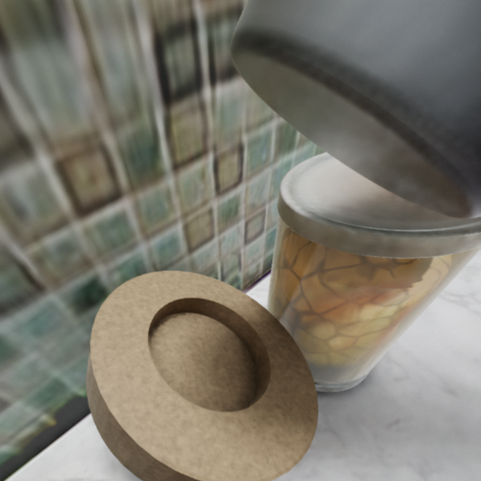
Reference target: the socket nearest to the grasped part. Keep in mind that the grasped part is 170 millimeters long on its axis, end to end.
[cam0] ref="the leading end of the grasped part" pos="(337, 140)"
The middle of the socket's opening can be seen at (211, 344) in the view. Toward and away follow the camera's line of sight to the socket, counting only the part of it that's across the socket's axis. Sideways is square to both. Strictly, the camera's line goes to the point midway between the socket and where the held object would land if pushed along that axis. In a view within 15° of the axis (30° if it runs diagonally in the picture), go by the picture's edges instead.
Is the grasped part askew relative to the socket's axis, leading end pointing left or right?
Left
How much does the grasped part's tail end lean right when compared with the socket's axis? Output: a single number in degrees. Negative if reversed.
7.9
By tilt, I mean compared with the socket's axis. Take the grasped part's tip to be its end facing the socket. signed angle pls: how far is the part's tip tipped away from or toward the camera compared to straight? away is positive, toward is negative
-8.1°
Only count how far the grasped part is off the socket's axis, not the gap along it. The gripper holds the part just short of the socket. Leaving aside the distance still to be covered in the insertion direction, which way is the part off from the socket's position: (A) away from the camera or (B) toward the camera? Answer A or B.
B
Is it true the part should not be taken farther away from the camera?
No
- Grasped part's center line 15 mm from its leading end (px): (396, 68)
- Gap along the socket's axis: 102 mm
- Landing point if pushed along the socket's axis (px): (195, 353)
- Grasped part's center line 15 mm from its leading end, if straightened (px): (389, 61)
